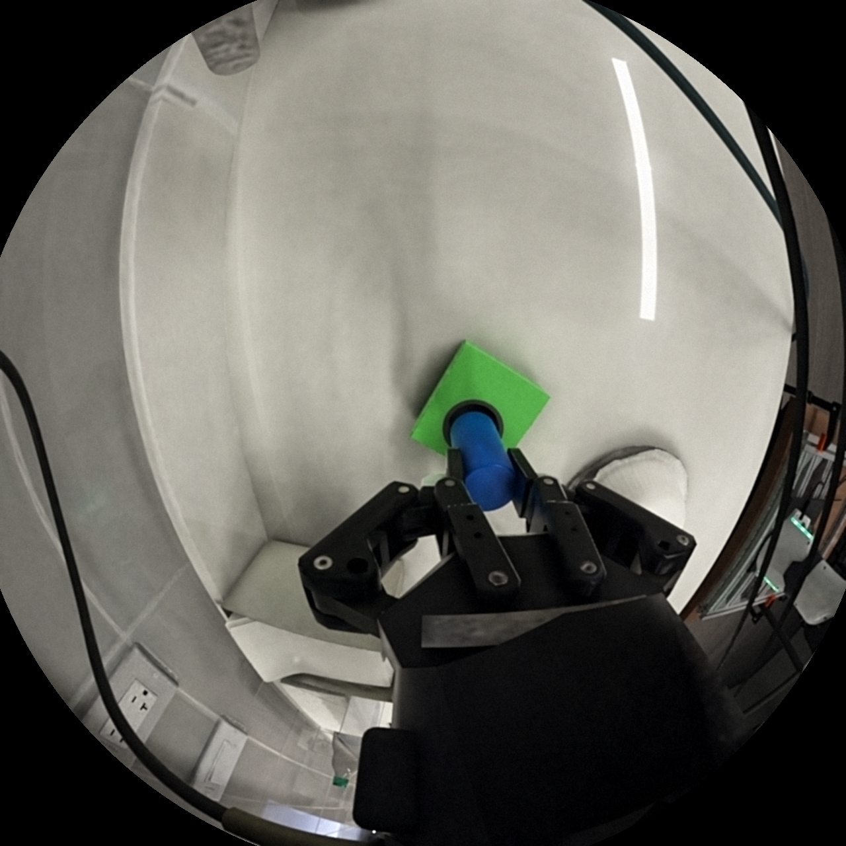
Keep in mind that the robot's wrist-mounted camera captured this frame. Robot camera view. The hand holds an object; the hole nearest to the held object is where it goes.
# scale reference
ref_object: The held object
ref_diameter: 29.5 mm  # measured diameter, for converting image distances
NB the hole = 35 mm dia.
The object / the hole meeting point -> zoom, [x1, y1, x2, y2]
[380, 380, 530, 530]
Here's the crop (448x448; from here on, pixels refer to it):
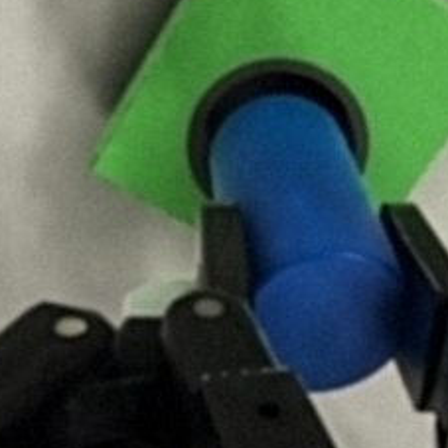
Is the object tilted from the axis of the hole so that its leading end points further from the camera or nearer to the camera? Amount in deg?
Nearer, 6 degrees
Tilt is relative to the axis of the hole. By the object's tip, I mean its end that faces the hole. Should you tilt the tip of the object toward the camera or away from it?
away
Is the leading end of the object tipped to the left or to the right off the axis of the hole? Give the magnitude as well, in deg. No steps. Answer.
Left, 6 degrees
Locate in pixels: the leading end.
[277, 155]
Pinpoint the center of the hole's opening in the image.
[278, 146]
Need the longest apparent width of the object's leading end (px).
135 px
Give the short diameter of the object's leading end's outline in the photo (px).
118 px
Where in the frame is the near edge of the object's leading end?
[272, 93]
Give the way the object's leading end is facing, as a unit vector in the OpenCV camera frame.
[0.01, -0.43, 0.90]
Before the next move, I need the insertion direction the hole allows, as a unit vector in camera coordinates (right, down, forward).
[0.12, -0.35, 0.93]
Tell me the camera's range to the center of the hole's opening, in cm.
20.9 cm
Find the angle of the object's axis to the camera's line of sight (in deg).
29 degrees
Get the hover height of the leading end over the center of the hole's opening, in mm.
5.2 mm
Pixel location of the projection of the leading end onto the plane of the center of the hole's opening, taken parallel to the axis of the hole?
[276, 146]
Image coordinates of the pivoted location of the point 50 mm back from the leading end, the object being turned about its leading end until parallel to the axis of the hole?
[285, 267]
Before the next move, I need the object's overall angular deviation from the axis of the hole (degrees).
8 degrees
